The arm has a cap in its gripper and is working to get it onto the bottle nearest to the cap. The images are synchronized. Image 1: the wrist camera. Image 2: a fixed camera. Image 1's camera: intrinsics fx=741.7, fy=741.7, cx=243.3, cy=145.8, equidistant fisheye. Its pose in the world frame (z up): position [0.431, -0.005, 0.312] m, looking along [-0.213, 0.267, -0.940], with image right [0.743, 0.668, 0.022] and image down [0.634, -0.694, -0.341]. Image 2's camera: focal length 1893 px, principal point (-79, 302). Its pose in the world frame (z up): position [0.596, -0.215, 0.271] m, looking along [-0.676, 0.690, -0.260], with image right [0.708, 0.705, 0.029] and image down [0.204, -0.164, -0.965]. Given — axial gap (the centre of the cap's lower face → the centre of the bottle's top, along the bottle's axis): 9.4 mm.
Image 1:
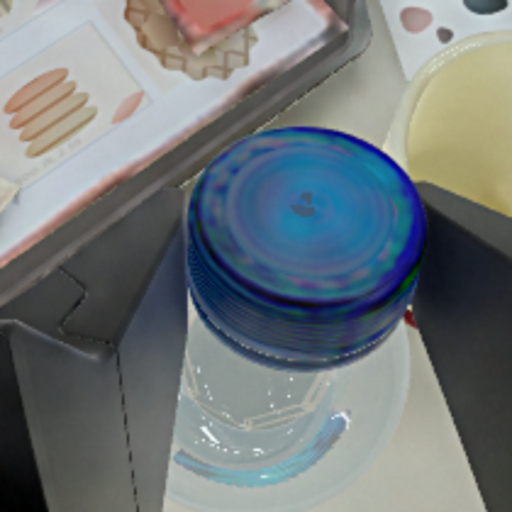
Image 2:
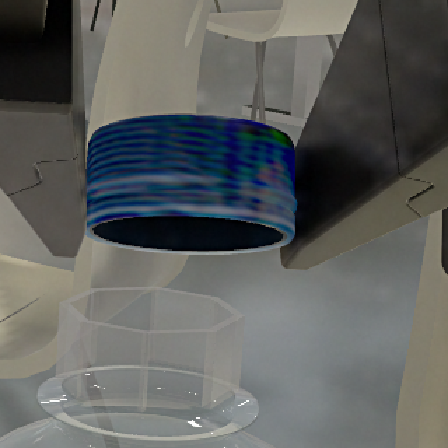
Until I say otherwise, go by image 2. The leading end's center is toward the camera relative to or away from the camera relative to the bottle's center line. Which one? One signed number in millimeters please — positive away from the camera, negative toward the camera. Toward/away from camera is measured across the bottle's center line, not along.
9.4
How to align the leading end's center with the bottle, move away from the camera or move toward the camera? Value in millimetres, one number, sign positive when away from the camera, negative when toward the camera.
-9.4
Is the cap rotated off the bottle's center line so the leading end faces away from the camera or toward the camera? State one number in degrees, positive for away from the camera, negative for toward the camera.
-23
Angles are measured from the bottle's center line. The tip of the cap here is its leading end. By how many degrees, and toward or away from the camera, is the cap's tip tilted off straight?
23 degrees, toward the camera.
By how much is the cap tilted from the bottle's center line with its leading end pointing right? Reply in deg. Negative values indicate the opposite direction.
1
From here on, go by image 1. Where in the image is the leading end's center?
(299, 274)
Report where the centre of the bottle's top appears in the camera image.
(258, 341)
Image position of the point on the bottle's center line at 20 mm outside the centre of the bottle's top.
(265, 328)
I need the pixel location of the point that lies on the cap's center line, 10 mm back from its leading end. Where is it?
(306, 233)
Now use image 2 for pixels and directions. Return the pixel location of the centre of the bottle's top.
(151, 309)
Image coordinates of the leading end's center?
(187, 236)
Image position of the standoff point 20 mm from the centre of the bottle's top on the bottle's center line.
(159, 178)
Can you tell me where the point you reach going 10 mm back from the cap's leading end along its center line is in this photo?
(189, 172)
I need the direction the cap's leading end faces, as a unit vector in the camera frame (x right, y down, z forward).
[-0.06, 0.99, -0.14]
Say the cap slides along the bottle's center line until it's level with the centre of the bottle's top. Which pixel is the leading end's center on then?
(183, 295)
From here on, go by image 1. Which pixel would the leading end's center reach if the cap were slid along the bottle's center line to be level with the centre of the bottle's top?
(293, 284)
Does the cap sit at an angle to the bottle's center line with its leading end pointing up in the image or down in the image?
down
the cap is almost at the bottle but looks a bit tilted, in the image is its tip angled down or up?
its tip is angled down.
